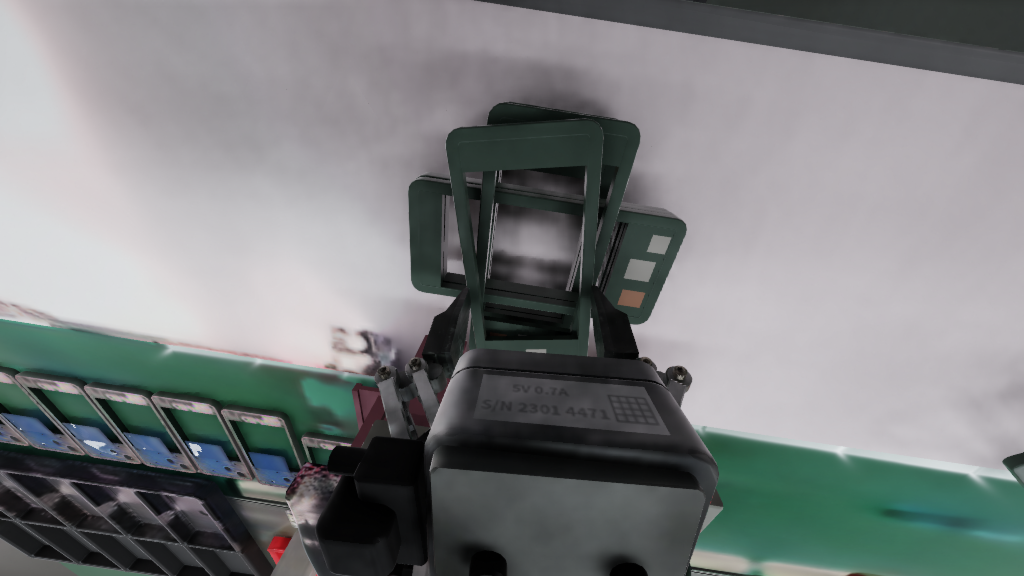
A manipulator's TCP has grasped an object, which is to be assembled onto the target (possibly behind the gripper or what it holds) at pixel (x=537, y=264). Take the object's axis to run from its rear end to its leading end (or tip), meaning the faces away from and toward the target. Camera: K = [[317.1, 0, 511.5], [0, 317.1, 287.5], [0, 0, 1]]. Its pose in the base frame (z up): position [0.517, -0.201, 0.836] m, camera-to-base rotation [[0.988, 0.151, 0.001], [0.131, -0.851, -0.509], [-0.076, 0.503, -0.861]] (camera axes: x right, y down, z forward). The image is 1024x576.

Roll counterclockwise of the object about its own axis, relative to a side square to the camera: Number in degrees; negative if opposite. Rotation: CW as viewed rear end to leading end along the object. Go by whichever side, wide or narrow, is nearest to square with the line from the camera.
3
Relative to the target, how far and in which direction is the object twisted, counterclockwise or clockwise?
It's twisted 11° counterclockwise.
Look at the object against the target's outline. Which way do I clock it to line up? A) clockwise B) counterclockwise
A
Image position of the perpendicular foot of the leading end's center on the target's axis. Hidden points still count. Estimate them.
x=537, y=265
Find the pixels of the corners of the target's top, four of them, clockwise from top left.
x=487, y=99, x=647, y=123, x=570, y=371, x=467, y=355
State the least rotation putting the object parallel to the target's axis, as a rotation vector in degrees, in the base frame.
[0, -1, 0]
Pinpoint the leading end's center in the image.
x=528, y=272
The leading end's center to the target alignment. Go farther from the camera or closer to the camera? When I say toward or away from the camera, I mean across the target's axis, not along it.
Closer
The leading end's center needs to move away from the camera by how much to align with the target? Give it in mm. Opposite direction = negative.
-5.0
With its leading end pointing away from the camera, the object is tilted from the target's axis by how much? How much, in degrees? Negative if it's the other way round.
0
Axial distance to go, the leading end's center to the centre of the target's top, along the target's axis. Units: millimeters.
1.1 mm
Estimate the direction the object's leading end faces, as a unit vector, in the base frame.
[-0.02, -0.01, -1.00]
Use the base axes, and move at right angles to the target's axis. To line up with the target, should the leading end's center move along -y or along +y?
+y
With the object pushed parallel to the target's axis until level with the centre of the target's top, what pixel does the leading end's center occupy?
x=528, y=271
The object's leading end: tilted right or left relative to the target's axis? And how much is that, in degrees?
Left, 1°
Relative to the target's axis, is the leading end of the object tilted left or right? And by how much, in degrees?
Left, 1°
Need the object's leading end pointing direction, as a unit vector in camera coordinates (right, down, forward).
[0.06, -0.50, 0.86]
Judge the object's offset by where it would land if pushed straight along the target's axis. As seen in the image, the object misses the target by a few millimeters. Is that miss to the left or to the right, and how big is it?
To the left, 5.4 mm
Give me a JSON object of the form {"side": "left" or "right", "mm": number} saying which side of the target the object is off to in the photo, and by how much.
{"side": "left", "mm": 5.4}
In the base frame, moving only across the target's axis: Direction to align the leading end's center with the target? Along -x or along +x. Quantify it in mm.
+x, 4.7 mm
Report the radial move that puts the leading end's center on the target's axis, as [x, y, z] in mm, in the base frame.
[4.7, 5.6, 0.0]
